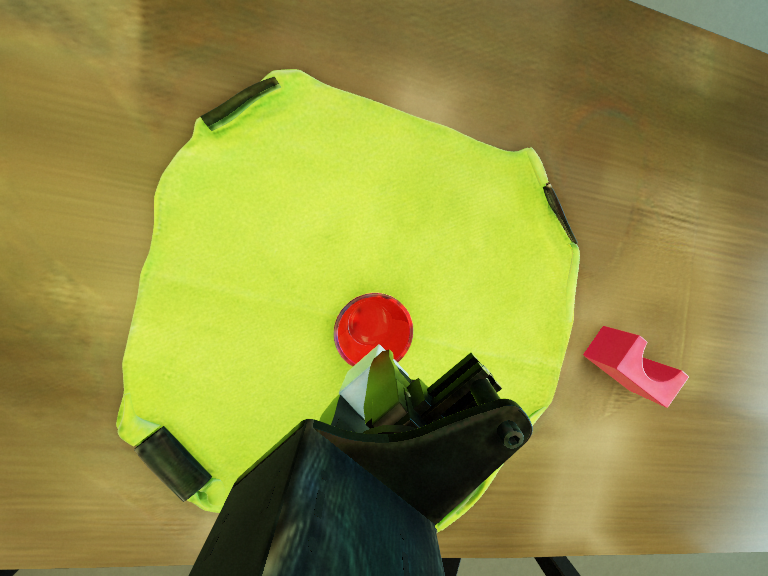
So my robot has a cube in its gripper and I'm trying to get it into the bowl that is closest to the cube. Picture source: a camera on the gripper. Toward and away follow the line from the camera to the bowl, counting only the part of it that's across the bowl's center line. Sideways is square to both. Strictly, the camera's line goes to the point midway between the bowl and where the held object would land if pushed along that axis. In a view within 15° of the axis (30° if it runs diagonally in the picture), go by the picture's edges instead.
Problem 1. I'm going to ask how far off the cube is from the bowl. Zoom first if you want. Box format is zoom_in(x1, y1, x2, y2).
zoom_in(290, 240, 520, 470)
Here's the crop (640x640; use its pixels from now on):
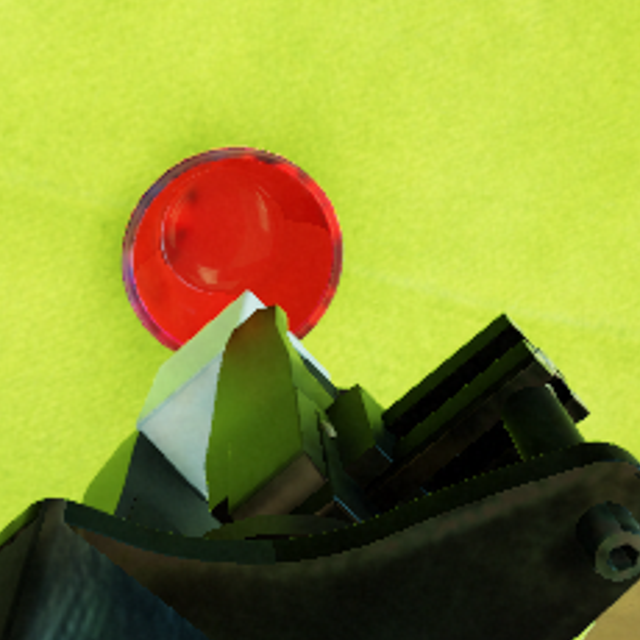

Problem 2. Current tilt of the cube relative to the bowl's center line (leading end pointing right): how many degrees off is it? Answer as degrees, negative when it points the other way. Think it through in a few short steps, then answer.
Leading end at (244, 369)
10 mm back along its center line: (239, 394)
If it were straight, that would be at (251, 391)
The difference has a component of 12.3 px left
At about 5.56 px/mm, that's 12.3 / 5.56 = 2.2 mm
Its back end leans asin(2.2 / 10) = 13° that way, so its leading end points right
=> 13

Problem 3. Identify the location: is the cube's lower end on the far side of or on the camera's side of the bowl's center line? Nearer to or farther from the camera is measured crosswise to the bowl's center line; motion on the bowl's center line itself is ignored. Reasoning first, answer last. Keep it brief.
Leading end at (244, 369), bowl at (235, 259)
Gap along the axis ≈ 15.9 mm
Pushed straight in, it lands at (233, 340)
Its miss has a component of 73.9 px away from the camera
Scale that way ≈ 4.52 px/mm
Offset = 73.9 / 4.52 = 16.3 mm
=> far side

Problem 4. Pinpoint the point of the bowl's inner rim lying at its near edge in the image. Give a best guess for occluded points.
(197, 166)

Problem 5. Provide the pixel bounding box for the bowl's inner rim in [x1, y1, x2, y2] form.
[133, 159, 333, 355]

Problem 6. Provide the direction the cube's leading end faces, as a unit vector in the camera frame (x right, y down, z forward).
[0.06, -0.15, 0.99]
